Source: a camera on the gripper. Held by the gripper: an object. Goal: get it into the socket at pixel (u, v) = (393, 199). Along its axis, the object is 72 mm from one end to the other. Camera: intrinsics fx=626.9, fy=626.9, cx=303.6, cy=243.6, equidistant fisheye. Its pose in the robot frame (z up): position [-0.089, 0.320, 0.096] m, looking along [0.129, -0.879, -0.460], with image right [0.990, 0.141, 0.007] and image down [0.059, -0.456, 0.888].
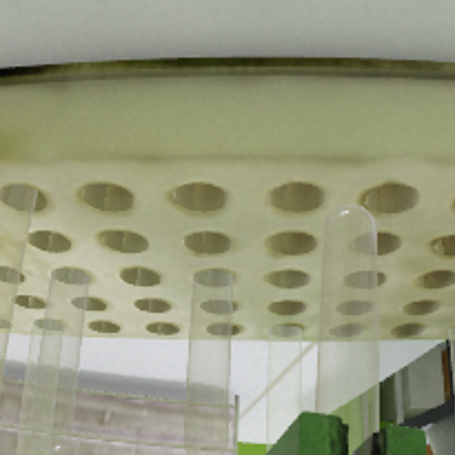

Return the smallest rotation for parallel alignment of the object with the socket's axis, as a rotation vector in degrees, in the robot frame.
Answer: [7, 4, 0]

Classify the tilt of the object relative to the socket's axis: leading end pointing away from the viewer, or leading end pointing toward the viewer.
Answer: away

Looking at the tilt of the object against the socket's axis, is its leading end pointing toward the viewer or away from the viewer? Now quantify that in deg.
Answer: 8° away

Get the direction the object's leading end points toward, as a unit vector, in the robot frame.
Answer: [0.07, -0.12, -0.99]

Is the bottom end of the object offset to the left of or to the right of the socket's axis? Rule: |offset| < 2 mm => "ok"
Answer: left

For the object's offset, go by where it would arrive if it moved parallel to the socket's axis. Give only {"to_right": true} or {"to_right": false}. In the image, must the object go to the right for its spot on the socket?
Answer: {"to_right": true}

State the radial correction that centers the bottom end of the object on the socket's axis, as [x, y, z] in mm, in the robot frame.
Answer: [9.7, 0.2, 0.0]

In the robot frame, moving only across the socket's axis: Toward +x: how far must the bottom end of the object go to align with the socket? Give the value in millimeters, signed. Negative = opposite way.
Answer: 9.7

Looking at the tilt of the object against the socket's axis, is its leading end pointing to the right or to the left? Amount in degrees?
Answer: 2° right

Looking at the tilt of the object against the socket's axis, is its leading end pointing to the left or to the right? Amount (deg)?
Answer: 2° right
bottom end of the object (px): (350, 209)
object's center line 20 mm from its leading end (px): (349, 290)
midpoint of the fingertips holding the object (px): (341, 448)
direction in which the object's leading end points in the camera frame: [0.05, -0.82, 0.57]
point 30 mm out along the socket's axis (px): (403, 329)
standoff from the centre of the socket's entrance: 3.3 mm
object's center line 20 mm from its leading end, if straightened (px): (354, 296)
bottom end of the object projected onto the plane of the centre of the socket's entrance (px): (349, 196)
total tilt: 8°
